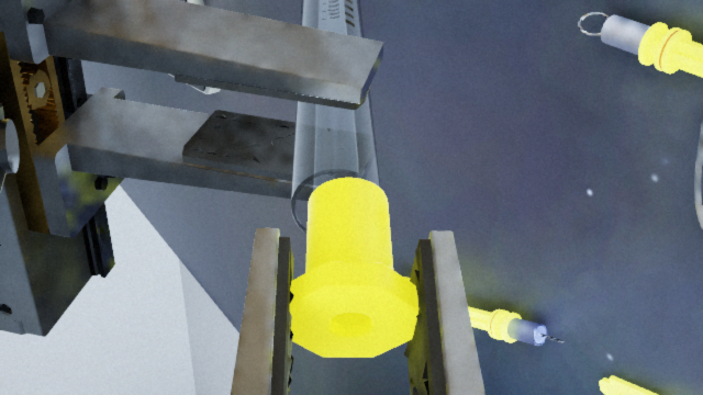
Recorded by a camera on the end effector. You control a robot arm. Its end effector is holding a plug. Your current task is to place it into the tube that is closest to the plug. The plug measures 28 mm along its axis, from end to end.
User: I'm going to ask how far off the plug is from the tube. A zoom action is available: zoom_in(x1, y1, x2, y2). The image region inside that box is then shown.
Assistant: zoom_in(190, 100, 460, 370)
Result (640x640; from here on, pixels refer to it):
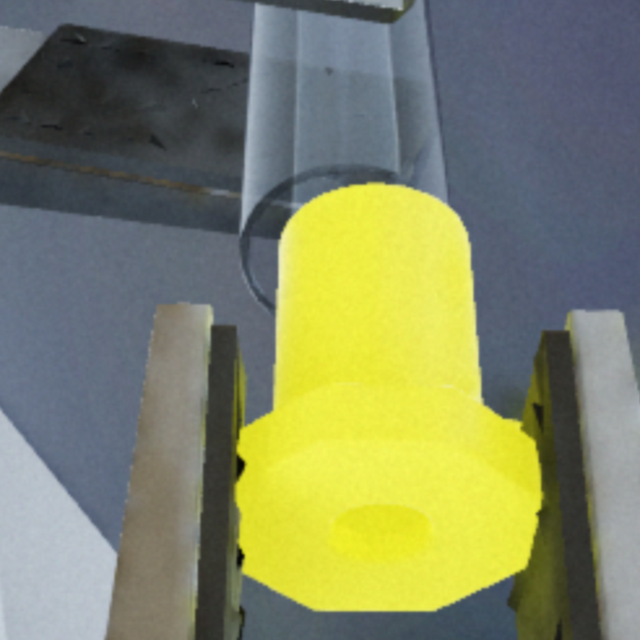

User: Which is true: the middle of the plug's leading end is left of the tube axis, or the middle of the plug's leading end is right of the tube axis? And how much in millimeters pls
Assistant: Right, 2.3 mm

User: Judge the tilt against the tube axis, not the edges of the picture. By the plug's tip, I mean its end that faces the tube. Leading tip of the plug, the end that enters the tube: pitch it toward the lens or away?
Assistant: Away

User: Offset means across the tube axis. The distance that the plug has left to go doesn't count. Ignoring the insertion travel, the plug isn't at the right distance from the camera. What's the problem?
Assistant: It's too close to the camera.

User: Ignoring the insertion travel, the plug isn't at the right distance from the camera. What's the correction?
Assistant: Move it farther from the camera.

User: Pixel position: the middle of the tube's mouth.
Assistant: (347, 256)

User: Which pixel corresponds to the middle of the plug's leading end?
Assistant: (374, 245)

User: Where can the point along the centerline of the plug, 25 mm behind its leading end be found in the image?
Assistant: (380, 494)

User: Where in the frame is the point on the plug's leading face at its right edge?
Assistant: (468, 243)

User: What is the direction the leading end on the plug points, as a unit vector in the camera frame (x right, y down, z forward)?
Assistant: [-0.02, -0.75, 0.66]

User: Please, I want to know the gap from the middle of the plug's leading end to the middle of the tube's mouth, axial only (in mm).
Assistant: 2.7 mm

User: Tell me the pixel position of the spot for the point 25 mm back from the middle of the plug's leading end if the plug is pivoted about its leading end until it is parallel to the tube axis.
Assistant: (384, 447)

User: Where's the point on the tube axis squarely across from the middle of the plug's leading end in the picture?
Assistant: (348, 275)

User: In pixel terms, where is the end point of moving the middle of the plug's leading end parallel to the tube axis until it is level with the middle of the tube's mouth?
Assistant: (373, 227)
